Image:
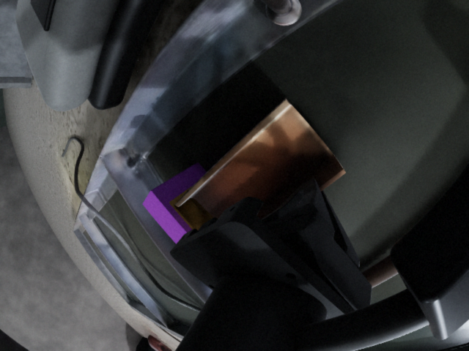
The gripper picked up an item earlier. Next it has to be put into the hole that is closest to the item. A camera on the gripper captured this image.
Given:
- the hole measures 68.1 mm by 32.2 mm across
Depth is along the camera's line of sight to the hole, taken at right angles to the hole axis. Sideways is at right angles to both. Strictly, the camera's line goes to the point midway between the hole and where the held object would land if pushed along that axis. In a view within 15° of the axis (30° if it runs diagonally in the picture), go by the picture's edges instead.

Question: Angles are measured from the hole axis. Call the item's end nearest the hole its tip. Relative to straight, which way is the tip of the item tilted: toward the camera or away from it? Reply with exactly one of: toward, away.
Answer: toward
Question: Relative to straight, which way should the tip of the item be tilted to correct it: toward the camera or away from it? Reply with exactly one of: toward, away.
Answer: away
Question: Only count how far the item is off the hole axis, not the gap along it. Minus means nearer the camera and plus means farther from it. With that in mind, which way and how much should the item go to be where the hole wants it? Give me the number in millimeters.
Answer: +5.2 mm
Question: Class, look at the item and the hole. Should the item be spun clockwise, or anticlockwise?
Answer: clockwise
